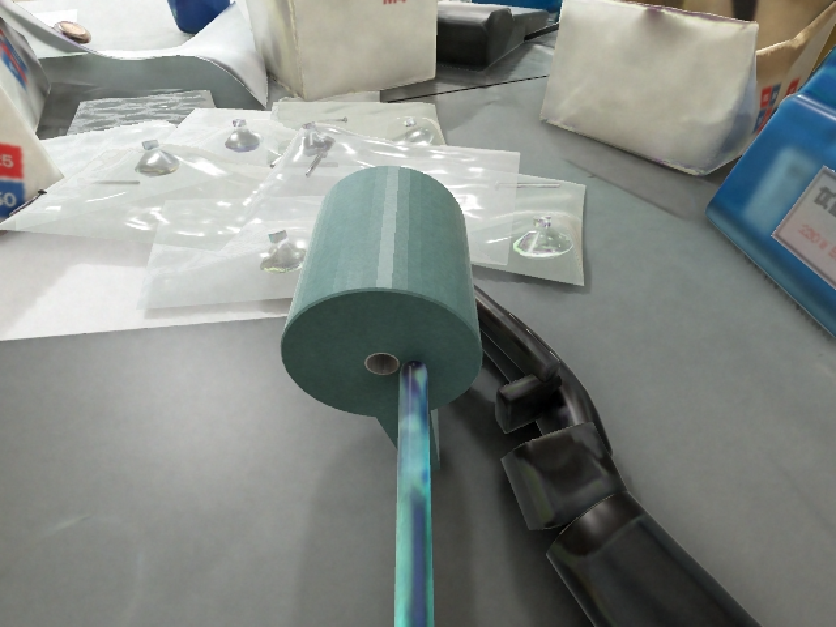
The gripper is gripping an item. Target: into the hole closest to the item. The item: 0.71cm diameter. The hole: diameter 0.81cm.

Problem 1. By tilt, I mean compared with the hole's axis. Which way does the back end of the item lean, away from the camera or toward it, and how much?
Away from the camera, 6 degrees.
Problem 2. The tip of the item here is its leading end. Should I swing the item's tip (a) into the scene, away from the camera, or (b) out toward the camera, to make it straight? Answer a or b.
a
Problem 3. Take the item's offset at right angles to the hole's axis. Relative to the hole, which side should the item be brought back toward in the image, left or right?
Left
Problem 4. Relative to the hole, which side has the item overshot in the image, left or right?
Right
